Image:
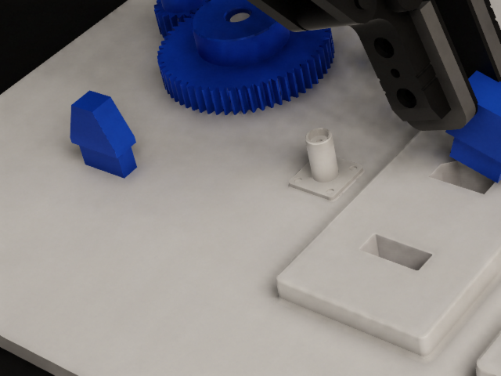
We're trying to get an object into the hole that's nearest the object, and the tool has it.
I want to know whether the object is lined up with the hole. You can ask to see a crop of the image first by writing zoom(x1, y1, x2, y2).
zoom(321, 60, 501, 240)
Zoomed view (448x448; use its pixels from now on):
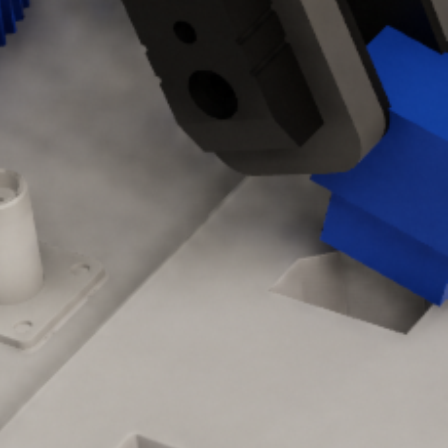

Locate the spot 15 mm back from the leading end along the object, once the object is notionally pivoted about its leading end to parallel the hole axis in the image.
(386, 150)

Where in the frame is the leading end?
(396, 253)

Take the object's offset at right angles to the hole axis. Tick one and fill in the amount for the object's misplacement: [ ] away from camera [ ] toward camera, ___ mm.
Away from camera, 2.0 mm

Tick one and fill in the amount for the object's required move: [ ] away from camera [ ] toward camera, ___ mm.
Toward camera, 2.0 mm

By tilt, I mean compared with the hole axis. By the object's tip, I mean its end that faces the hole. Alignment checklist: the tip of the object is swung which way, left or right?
left

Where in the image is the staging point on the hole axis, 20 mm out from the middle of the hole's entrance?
(345, 149)

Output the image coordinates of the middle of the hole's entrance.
(359, 286)

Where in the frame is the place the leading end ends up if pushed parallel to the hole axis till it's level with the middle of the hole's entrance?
(398, 272)

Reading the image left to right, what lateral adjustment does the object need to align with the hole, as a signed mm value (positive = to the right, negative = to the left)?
-4.7 mm

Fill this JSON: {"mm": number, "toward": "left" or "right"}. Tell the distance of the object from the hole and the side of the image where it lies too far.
{"mm": 4.7, "toward": "right"}

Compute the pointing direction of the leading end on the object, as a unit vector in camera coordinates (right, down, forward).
[-0.06, 0.66, 0.75]

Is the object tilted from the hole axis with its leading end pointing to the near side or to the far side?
Far side

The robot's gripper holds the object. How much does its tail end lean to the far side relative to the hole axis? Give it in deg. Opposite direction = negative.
-10

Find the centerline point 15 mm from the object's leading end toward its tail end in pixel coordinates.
(421, 164)
